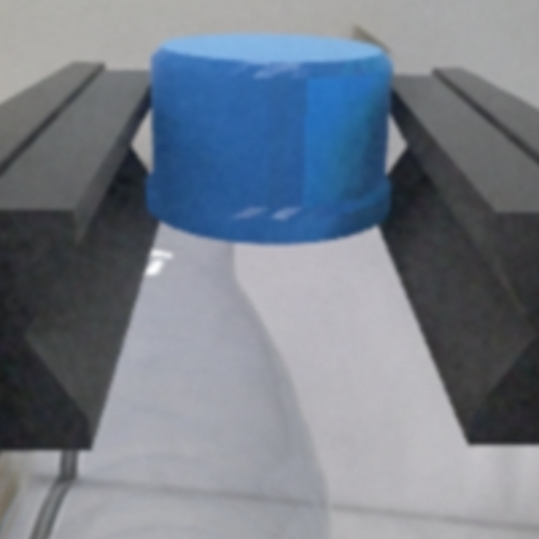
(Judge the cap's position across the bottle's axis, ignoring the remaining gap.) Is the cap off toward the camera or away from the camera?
toward the camera

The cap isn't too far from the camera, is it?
No, it isn't.

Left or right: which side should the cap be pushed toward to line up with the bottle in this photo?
left

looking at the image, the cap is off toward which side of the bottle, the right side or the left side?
the right side

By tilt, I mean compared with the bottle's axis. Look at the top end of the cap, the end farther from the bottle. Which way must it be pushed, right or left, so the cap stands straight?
Right

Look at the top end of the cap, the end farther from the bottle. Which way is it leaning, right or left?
Left

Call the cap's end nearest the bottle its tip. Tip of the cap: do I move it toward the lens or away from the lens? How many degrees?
Away from the lens, 17°
